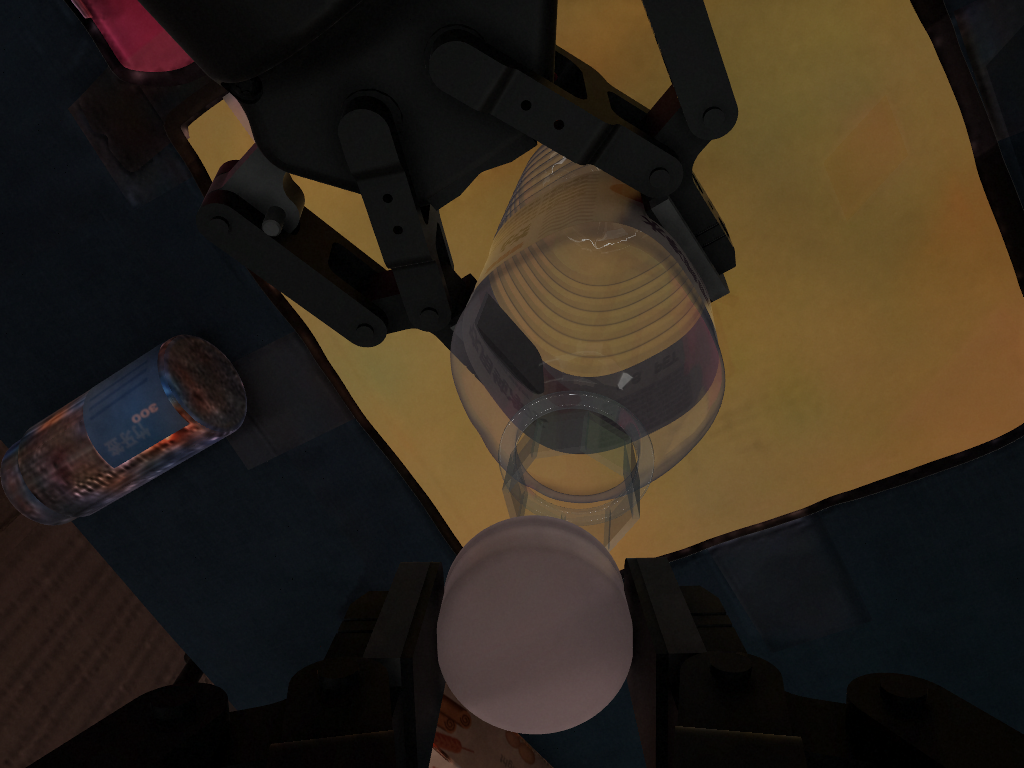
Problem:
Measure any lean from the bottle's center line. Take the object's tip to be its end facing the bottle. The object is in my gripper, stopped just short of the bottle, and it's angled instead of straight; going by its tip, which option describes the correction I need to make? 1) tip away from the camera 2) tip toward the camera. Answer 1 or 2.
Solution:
2
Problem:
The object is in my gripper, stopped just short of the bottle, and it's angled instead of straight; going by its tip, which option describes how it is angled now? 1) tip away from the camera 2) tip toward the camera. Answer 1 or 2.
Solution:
1
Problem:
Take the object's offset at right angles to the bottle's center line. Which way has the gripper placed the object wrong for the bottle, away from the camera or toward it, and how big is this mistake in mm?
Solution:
Away from the camera, 7.9 mm.
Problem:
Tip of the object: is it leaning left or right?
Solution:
Left.
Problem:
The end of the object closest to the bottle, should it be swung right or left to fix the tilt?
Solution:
It should be swung right.
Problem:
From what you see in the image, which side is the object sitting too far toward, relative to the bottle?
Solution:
The left
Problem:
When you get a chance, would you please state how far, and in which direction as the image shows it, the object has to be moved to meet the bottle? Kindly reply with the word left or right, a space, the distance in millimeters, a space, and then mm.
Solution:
right 4.0 mm
